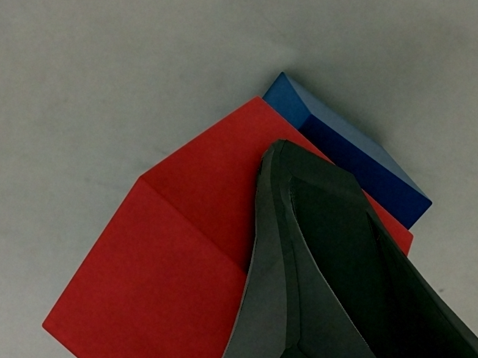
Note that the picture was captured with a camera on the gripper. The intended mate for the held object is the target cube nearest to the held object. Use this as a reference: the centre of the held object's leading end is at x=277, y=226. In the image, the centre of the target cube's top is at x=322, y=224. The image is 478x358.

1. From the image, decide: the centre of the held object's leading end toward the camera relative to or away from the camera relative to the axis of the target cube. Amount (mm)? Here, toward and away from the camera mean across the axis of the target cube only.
toward, 16 mm

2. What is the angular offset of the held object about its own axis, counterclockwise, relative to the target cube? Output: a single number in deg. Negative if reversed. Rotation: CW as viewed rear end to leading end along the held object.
1

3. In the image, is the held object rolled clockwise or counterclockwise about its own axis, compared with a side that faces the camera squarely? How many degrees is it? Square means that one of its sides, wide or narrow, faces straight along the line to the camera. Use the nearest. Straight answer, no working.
clockwise, 5 deg

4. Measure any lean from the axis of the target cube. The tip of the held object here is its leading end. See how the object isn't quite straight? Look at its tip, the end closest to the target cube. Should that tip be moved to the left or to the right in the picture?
Left

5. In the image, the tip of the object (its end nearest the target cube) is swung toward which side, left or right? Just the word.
right

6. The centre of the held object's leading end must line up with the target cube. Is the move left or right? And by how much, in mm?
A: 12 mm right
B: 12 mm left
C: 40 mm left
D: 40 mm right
A
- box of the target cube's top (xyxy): [206, 113, 435, 316]
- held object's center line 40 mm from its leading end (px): x=206, y=318
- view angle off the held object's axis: 36 deg
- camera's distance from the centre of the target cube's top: 16.9 cm
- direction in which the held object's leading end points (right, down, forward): [0.36, -0.43, 0.83]
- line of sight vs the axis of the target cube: 32 deg
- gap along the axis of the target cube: 19 mm
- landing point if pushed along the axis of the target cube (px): x=267, y=195
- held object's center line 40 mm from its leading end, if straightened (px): x=308, y=325
